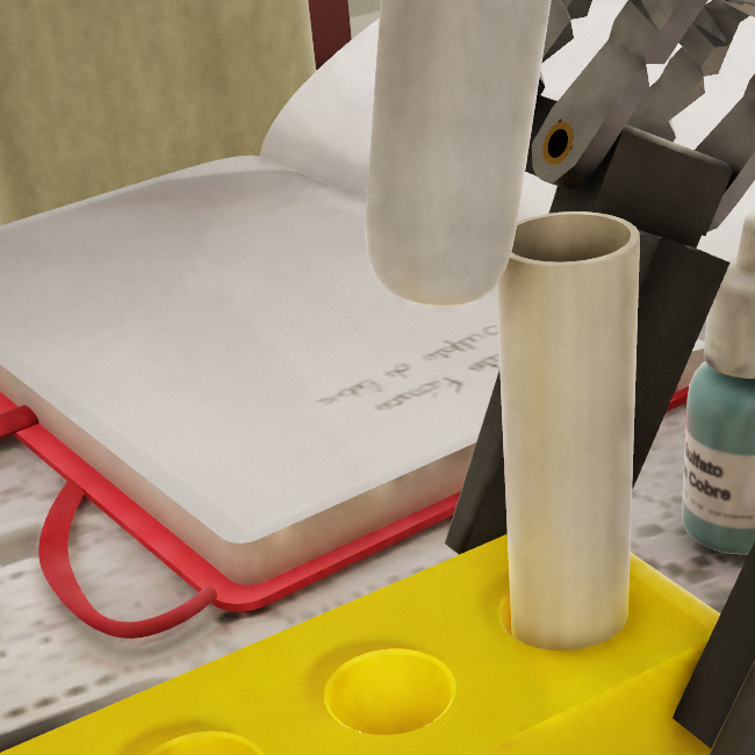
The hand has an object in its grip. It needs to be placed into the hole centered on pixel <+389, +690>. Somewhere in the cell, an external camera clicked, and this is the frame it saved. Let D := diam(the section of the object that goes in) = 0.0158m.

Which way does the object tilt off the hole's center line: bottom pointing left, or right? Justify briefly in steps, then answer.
Bottom at (433, 288)
20 mm back along its center line: (454, 99)
If it were straight, that would be at (419, 101)
The difference has a component of 34.6 px right
At about 10.05 px/mm, that's 34.6 / 10.05 = 3.4 mm
Its back end leans asin(3.4 / 20) = 10° that way, so its bottom points left
Final answer: left

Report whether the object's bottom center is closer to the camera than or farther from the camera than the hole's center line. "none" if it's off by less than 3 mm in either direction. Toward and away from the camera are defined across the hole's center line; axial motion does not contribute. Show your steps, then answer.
Bottom at (433, 288), hole at (389, 690)
Gap along the axis ≈ 51.9 mm
Pushed straight in, it lands at (459, 659)
Its miss has a component of 24.7 px farther from the camera
Scale that way ≈ 4.94 px/mm
Offset = 24.7 / 4.94 = 5.0 mm
Final answer: farther
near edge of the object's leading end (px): (437, 313)
